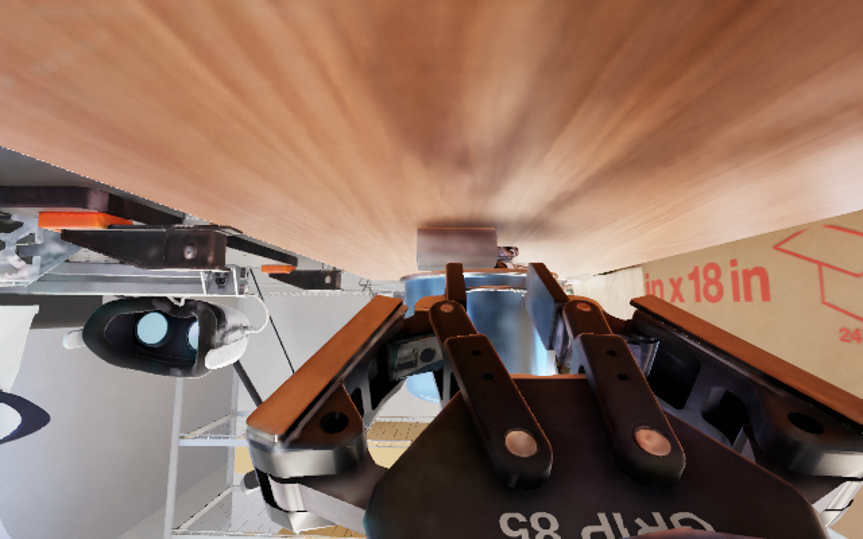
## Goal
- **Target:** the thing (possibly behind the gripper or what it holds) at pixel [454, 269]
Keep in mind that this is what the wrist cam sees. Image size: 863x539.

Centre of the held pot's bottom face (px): [476, 277]
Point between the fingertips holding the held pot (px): [492, 281]
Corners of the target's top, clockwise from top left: [416, 266], [497, 266], [488, 271], [417, 271]
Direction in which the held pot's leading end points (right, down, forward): [-0.01, -0.99, 0.12]
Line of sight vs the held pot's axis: 85 deg
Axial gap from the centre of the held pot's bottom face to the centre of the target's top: 5.2 mm
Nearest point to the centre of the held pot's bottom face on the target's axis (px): [454, 277]
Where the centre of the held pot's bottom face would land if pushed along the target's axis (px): [476, 269]
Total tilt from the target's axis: 1 deg
